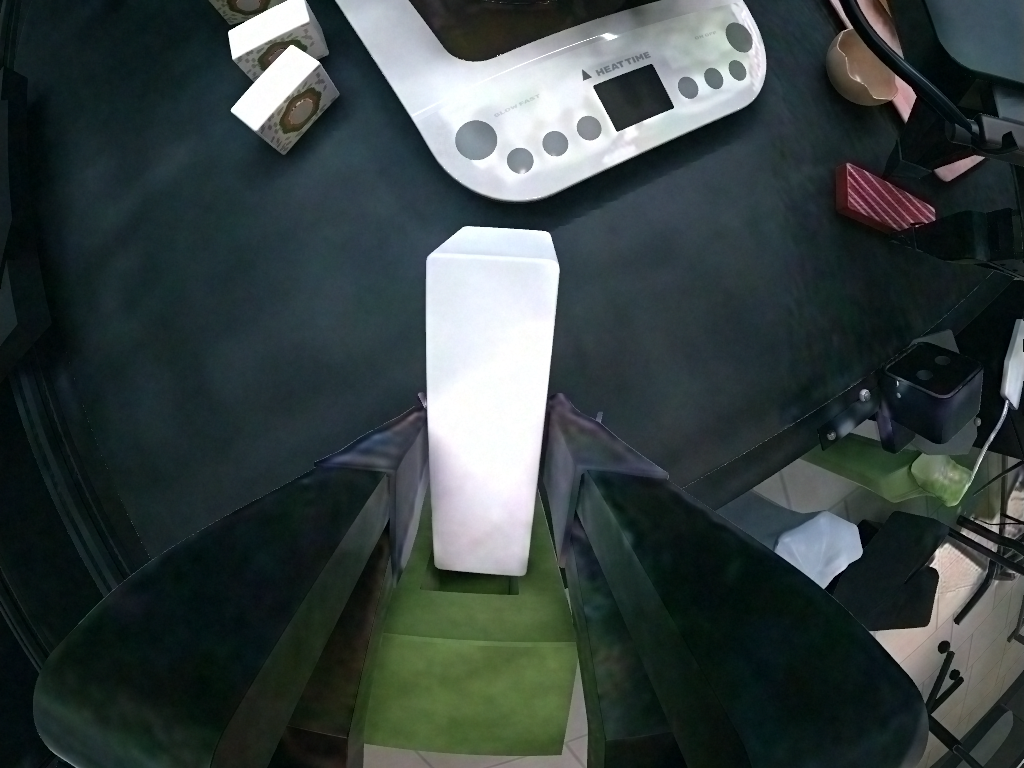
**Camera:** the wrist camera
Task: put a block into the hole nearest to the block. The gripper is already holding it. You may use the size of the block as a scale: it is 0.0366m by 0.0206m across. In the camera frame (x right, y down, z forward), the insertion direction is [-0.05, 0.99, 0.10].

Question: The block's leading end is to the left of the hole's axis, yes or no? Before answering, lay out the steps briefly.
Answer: Leading end at (486, 520), hole at (473, 555)
Gap along the axis ≈ 8.4 mm
Pushed straight in, it lands at (485, 549)
Its miss has a component of 12.2 px to the right
Scale that way ≈ 3.94 px/mm
Offset = 12.2 / 3.94 = 3.1 mm
So: no

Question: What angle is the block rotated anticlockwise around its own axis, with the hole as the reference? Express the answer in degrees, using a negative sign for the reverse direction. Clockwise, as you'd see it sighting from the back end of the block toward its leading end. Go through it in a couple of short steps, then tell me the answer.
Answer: Across its leading end, its midline runs from (446, 516) to (527, 523)
Matched to the hole, that would run from (446, 518) to (527, 522)
So it's rolled about 3° clockwise
So: -3

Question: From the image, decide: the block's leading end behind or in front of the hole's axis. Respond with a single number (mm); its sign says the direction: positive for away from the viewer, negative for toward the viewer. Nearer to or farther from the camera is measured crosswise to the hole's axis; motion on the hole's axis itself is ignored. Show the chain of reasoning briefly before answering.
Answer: Leading end at (486, 520), hole at (473, 555)
Gap along the axis ≈ 8.4 mm
Pushed straight in, it lands at (485, 549)
Its miss has a component of 5.9 px away from the viewer
Scale that way ≈ 1.71 px/mm
Offset = 5.9 / 1.71 = 3.5 mm
So: +3.5

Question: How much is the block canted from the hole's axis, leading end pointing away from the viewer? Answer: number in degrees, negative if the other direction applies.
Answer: +20

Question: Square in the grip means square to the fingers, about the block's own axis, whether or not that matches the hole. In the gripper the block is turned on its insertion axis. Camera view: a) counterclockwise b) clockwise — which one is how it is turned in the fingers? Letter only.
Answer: b

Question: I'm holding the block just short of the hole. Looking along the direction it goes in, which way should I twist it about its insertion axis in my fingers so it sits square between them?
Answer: Counterclockwise

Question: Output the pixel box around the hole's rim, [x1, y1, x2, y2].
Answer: [419, 524, 519, 595]

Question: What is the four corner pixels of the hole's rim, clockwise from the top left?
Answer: (439, 524), (513, 528), (519, 595), (419, 589)

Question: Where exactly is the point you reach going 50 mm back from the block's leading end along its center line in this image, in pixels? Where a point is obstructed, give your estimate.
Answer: (495, 330)

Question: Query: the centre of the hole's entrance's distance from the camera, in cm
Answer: 12.0 cm

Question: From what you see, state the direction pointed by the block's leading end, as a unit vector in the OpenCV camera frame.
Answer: [-0.06, 0.90, 0.43]

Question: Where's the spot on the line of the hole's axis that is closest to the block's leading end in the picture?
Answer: (474, 525)

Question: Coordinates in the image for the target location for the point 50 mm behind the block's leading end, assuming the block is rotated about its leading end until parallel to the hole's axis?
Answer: (496, 318)
